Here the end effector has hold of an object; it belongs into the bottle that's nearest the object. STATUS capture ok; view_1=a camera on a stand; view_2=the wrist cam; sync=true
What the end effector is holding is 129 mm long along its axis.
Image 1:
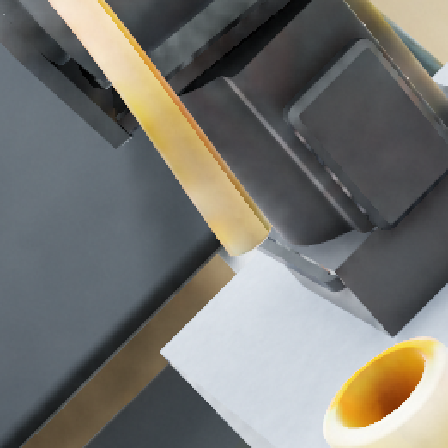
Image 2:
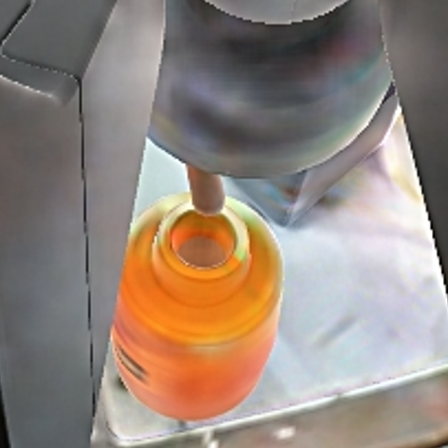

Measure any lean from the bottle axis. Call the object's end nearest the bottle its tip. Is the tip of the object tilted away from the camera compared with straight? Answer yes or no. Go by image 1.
no

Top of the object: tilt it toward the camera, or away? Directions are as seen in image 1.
Toward

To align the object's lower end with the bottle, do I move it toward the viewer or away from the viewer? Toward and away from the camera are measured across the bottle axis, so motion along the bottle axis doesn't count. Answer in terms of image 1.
toward

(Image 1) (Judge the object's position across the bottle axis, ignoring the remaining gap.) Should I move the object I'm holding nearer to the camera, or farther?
I should move it nearer.
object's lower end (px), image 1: (254, 244)
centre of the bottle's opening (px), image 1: (380, 388)
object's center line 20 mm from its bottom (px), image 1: (156, 130)
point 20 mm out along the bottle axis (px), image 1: (291, 290)
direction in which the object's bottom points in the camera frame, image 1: [0.65, 0.71, 0.26]
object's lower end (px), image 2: (208, 201)
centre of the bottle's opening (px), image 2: (203, 237)
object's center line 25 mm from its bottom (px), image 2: (214, 167)
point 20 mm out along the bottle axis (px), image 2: (207, 203)
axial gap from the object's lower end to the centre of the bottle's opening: 27.2 mm
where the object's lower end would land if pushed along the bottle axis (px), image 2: (202, 248)
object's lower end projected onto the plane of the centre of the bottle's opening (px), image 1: (377, 379)

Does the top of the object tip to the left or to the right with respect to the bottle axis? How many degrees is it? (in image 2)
1 degree right

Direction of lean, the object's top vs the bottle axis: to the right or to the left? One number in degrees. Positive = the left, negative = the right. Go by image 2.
-1
